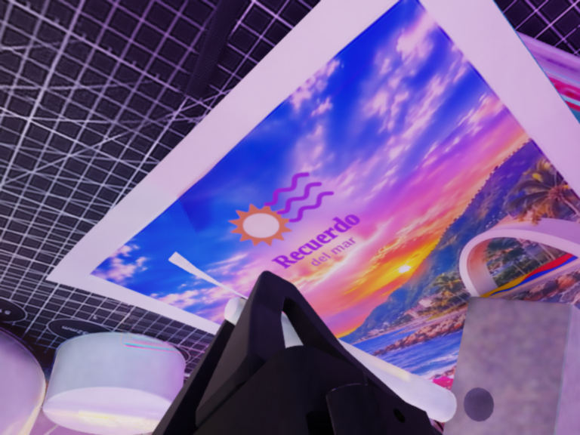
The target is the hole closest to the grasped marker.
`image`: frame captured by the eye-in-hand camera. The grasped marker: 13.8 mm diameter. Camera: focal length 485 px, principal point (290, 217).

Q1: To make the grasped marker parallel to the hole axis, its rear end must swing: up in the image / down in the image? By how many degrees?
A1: Down, 2°
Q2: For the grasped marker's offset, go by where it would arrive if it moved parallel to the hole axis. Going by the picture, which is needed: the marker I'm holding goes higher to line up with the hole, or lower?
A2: higher
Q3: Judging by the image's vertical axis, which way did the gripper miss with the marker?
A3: Down
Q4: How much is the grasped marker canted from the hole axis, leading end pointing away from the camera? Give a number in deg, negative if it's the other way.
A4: -7
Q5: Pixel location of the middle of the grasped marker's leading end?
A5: (444, 406)
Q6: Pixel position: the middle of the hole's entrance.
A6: (478, 404)
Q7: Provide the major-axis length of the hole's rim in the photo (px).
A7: 34 px
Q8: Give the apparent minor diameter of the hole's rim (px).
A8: 30 px
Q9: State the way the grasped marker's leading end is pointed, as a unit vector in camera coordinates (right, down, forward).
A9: [0.77, 0.46, 0.44]
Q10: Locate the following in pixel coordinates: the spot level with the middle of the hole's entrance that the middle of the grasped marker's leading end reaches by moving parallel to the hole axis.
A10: (471, 416)
